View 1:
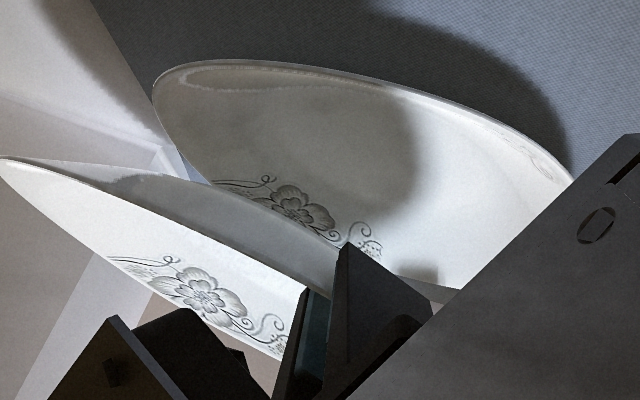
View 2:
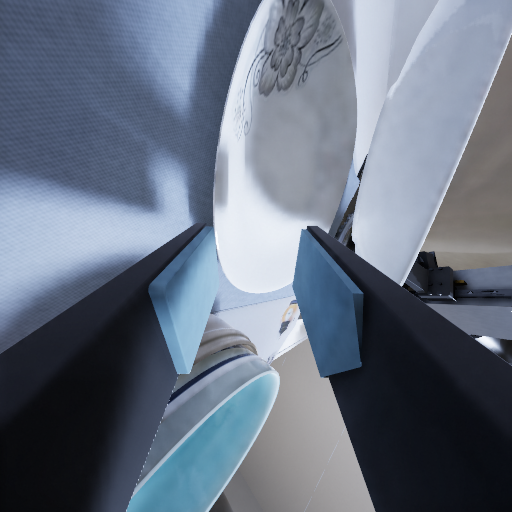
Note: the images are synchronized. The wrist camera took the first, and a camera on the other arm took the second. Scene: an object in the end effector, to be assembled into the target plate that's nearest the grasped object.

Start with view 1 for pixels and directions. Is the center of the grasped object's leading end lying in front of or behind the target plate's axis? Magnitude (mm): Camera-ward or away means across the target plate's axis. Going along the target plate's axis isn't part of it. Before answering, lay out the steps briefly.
View 1: leading end at (273, 253), target plate at (361, 203)
View 2: leading end at (372, 177), target plate at (308, 193)
Let g be the gap along the axis, d the offset away from view 1's camera, and s the offset to the right in view 1
s ≈ -30.1 mm
In view 1 it looks 35.5 mm out along the axis: 0.93 g + 0.36 d + 0.02 s = 35.5
In view 2 it looks 50.1 mm out along the axis: 0.9 g - 0.36 d - 0.24 s = 50.1
Solving: g = 43.2 mm, d = -11.2 mm
So: In front, 11.2 mm
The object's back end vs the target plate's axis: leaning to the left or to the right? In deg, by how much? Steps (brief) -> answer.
Leading end at (273, 253)
30 mm back along its center line: (240, 312)
If it were straight, that would be at (247, 315)
The difference has a component of 7.2 px to the left
At about 2.28 px/mm, that's 7.2 / 2.28 = 3.2 mm
Its back end leans asin(3.2 / 30) = 6° that way, so its leading end points to the right
So: Left, 6°
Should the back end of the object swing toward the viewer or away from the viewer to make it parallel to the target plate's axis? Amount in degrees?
Away, 1°
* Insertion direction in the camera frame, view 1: [0.35, -0.87, 0.35]
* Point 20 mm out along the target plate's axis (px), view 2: (329, 196)
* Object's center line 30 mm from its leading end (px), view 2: (419, 176)
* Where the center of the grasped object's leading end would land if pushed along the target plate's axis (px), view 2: (324, 175)
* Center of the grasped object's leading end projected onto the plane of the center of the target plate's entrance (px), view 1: (307, 172)
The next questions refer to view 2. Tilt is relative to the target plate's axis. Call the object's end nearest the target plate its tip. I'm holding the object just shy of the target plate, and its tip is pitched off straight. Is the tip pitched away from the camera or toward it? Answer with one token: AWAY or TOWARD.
TOWARD
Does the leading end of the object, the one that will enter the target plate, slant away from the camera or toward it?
toward
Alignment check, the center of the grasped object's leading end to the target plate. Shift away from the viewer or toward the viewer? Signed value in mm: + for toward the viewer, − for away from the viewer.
26.8
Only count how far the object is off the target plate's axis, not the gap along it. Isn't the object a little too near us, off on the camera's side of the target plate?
No
